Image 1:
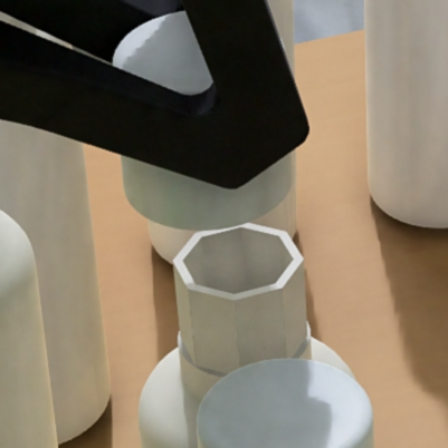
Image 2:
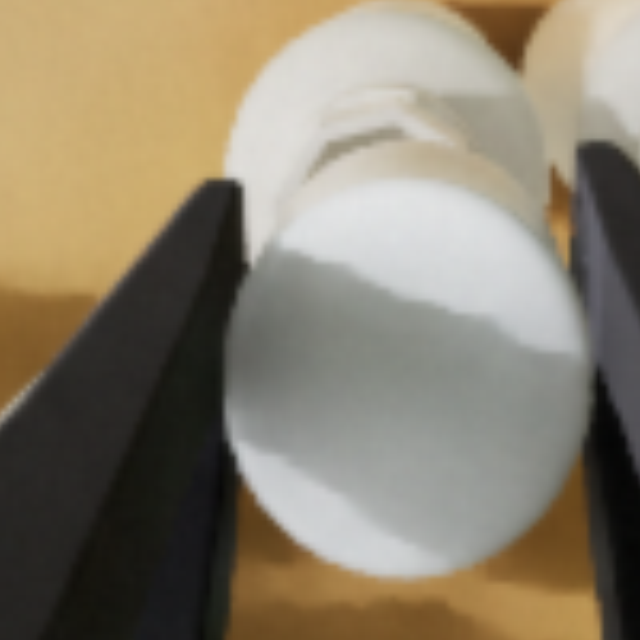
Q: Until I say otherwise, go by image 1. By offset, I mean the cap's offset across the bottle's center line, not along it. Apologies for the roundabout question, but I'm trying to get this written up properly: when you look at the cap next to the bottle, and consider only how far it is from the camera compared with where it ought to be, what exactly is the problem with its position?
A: It's too close to the camera
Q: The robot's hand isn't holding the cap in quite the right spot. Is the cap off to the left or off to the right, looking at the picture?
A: It's off to the left.
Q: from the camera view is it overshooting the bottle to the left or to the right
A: to the left
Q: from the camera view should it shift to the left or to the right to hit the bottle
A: to the right
